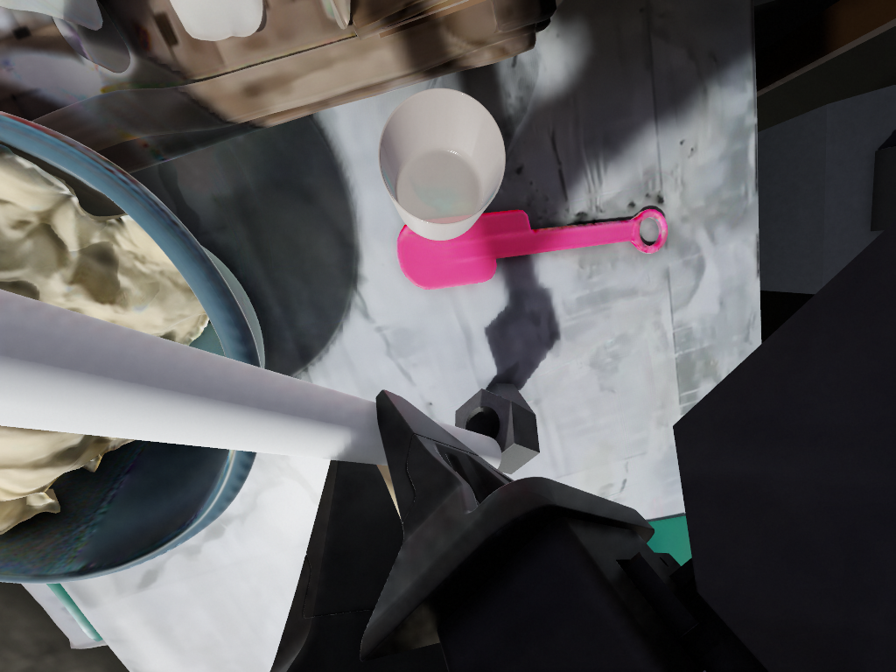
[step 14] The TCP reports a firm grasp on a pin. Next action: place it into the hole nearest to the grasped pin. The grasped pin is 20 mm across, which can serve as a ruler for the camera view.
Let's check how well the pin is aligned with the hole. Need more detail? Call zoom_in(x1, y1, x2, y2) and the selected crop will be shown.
zoom_in(390, 400, 570, 580)
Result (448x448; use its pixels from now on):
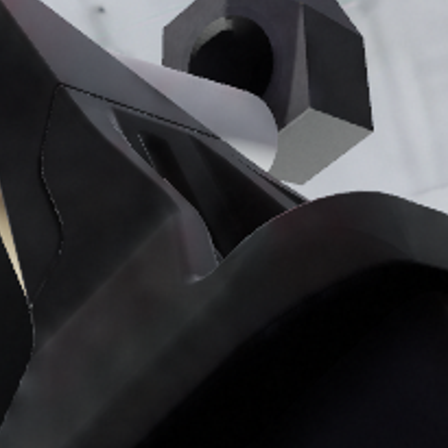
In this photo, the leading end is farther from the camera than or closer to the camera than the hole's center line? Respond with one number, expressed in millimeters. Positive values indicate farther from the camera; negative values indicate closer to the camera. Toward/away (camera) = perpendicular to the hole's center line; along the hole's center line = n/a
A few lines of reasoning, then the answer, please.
Leading end at (236, 138), hole at (229, 64)
Gap along the axis ≈ 3.2 mm
Pushed straight in, it lands at (244, 140)
Its miss has a component of 34.3 px closer to the camera
Scale that way ≈ 3.82 px/mm
Offset = 34.3 / 3.82 = 9.0 mm
=> -9.0
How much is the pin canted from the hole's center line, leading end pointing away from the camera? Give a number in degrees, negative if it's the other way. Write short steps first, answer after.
If it were straight, the pin would be seen about 32° from end-on
It's seen about 29° from end-on
Its tail end leans 32 - 29 = 3° closer to the camera, so its leading end points farther from the camera
=> 3
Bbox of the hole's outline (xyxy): [188, 15, 273, 115]
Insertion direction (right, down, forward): [0.60, 0.41, 0.69]
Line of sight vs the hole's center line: 33°
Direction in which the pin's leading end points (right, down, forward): [0.58, 0.39, 0.72]
